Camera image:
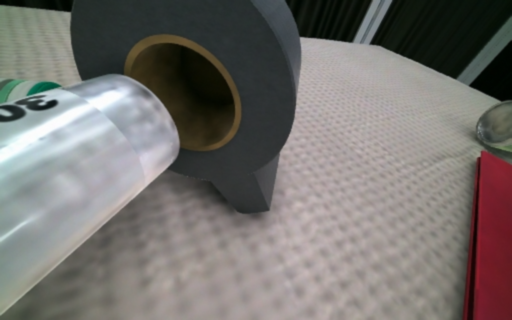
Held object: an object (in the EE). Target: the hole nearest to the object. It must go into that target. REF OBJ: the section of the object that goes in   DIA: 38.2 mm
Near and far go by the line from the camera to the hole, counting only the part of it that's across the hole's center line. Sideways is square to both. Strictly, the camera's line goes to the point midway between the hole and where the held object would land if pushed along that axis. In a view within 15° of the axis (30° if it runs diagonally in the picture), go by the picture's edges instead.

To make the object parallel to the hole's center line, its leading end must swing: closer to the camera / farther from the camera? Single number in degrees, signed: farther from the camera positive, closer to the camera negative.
6
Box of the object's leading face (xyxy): [99, 73, 181, 163]
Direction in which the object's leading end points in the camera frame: [0.37, -0.56, 0.74]
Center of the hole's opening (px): [182, 103]
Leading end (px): [140, 123]

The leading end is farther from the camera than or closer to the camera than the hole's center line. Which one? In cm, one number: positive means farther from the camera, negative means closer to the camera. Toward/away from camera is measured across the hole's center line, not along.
1.8

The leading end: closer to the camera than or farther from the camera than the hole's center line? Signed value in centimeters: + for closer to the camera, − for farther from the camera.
-1.8
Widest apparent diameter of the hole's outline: 120 px
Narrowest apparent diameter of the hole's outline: 86 px
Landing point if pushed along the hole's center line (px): [148, 117]
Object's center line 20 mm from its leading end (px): [89, 152]
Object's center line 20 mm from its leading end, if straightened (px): [101, 157]
